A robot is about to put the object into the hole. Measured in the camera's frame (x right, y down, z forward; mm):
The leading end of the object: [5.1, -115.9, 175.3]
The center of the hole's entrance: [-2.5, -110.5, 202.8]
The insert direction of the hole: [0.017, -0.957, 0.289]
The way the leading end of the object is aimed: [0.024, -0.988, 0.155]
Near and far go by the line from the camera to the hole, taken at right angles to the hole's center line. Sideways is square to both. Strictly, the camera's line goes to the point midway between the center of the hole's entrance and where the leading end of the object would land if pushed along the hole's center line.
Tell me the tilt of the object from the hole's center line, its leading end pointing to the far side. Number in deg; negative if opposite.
-8

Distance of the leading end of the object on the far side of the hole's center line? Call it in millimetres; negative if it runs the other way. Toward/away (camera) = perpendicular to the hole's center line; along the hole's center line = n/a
-28.0

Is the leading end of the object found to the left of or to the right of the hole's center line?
right
